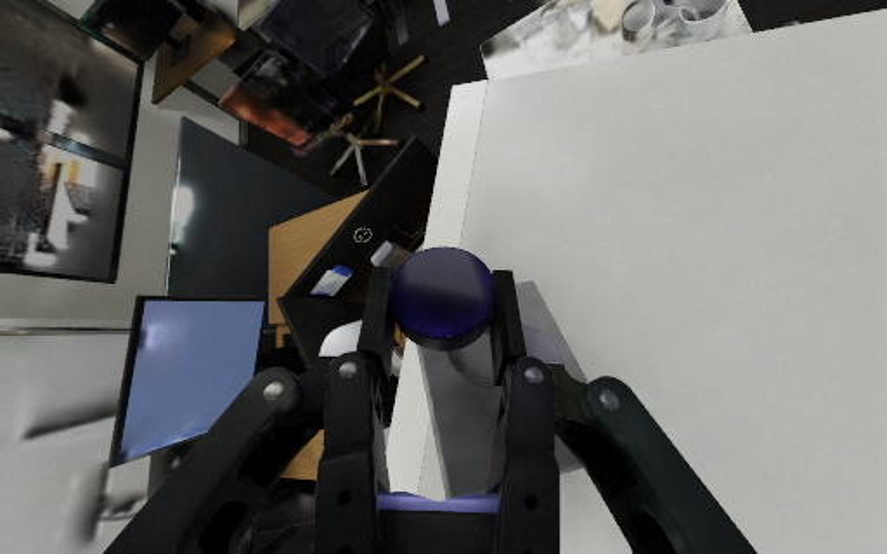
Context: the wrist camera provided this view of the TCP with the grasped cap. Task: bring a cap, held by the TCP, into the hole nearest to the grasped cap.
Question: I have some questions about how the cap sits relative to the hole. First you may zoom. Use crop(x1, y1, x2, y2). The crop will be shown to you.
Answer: crop(300, 170, 650, 520)
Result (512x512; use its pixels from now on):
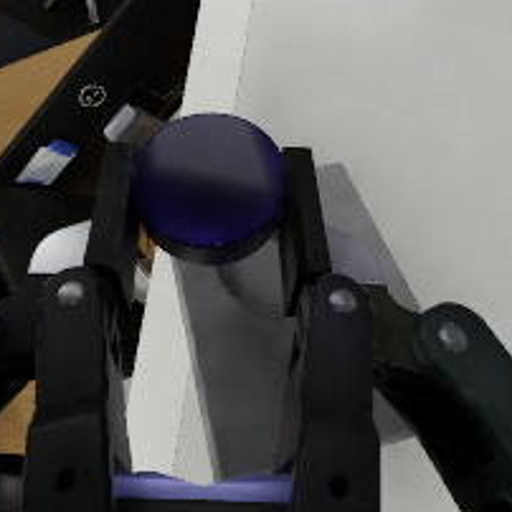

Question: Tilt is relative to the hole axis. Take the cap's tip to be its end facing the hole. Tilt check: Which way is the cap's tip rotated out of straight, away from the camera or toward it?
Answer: The tip is rotated 10° away from the camera.

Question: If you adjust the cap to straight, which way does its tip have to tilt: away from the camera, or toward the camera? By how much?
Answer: Toward the camera, 10 degrees

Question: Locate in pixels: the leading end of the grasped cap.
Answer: (209, 198)

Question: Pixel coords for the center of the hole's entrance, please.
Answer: (275, 256)

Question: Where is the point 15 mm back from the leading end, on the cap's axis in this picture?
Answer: (209, 173)

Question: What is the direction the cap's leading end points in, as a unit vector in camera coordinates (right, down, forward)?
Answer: [-0.01, 0.51, 0.86]

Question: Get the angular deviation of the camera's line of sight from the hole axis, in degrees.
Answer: 29°

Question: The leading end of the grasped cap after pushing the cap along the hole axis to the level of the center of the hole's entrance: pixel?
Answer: (205, 253)

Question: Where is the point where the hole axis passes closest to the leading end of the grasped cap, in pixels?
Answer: (293, 201)
